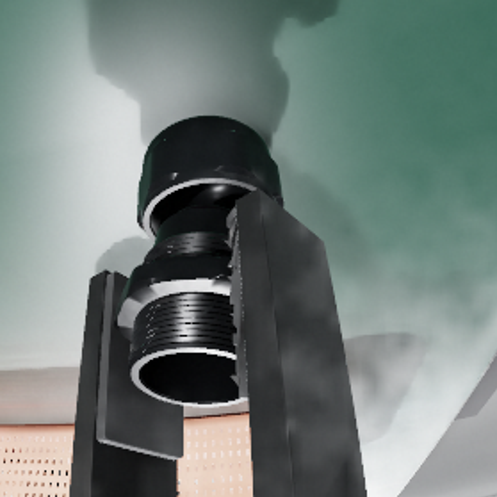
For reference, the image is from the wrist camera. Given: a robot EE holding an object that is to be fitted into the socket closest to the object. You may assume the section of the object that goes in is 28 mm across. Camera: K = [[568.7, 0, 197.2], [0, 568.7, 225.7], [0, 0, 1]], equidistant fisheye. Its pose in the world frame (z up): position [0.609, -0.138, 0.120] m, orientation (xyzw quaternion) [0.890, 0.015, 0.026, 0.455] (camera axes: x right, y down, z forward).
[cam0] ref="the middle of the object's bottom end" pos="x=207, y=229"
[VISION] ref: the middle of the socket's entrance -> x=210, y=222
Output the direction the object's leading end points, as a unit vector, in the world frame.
[0.09, -0.09, -0.99]

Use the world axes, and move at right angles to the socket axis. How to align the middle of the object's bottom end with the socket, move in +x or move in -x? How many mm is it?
0.9 mm +x

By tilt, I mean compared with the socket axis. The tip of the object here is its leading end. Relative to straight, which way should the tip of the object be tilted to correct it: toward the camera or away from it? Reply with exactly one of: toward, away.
toward

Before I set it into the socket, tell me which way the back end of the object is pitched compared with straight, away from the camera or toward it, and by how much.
Toward the camera by 6°

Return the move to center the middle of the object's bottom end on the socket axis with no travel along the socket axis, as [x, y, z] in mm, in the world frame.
[0.9, -0.1, 0.0]

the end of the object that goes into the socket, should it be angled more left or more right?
left

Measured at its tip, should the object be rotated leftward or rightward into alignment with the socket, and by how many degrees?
Leftward, 5°

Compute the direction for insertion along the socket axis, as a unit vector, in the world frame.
[0.00, 0.00, -1.00]

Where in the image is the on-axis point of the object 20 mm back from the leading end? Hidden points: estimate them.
x=204, y=289

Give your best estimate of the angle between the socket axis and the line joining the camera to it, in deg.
54

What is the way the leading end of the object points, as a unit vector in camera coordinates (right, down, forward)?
[0.06, -0.75, 0.66]

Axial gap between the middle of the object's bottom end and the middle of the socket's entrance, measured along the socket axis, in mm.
2.5 mm

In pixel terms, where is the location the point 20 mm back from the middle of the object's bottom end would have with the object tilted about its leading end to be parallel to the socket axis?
x=211, y=293

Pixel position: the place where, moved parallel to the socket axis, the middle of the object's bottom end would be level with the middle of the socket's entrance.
x=207, y=222
